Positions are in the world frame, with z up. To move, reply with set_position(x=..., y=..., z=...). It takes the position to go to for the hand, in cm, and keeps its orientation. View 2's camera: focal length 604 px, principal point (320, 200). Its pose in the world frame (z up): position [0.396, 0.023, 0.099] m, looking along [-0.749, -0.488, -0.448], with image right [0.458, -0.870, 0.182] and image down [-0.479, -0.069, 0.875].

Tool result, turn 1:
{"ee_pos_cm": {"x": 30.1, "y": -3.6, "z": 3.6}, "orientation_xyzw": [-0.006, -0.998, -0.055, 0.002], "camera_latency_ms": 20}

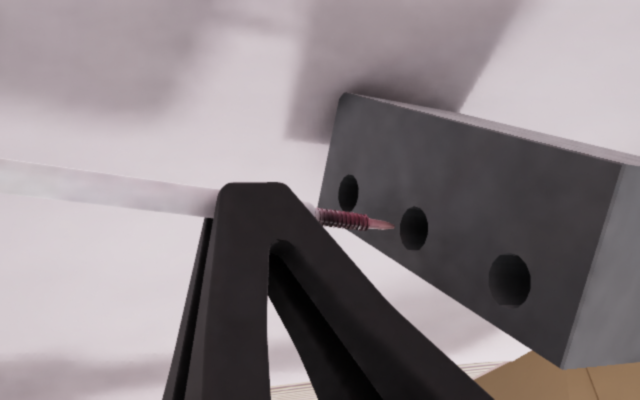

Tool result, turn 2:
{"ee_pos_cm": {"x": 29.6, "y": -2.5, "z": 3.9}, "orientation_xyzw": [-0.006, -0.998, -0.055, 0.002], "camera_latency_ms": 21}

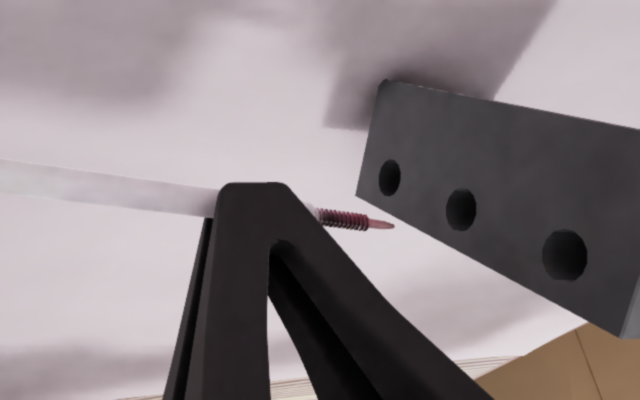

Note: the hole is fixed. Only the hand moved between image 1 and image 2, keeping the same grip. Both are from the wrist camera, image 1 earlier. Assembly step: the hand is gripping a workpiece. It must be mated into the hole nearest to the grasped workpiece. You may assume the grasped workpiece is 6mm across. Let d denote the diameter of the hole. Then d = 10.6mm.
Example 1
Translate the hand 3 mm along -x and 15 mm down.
set_position(x=29.3, y=-2.5, z=2.4)

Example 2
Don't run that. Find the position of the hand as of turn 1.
{"x": 30.1, "y": -3.6, "z": 3.6}
